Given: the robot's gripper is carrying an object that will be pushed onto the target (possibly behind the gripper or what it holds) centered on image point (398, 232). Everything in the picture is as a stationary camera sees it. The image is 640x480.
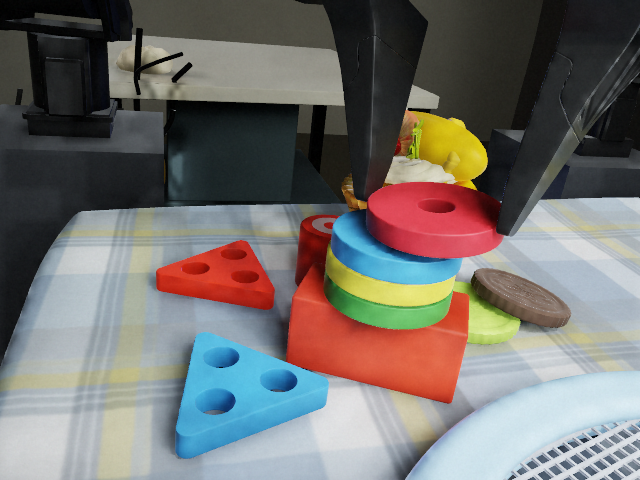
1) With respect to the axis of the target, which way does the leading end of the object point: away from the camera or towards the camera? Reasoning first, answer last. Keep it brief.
If it were straight, the object would be seen about 69° from end-on
It's seen about 66° from end-on
Its back end leans 69 - 66 = 3° towards the camera, so its leading end points away from the camera
So: Away
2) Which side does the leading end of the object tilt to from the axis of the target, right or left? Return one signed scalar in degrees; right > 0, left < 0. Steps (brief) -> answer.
Leading end at (433, 227)
10 mm back along its center line: (436, 198)
If it were straight, that would be at (439, 198)
The difference has a component of 2.5 px left
At about 3.2 px/mm, that's 2.5 / 3.2 = 0.8 mm
Its back end leans asin(0.8 / 10) = 5° that way, so its leading end points right
So: 5
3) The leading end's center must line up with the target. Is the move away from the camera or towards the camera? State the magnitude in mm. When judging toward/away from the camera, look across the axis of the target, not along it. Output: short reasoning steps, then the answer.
Leading end at (433, 227), target at (398, 232)
Gap along the axis ≈ 4.0 mm
Pushed straight on, it lands at (431, 238)
Its miss has a component of 0.6 px towards the camera
Scale that way ≈ 1.14 px/mm
Offset = 0.6 / 1.14 = 0.5 mm
So: Away, 0.5 mm
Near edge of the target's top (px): (391, 259)
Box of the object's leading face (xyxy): [365, 201, 503, 259]
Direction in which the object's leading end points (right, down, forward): [-0.02, 0.90, 0.44]
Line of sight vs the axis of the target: 68°
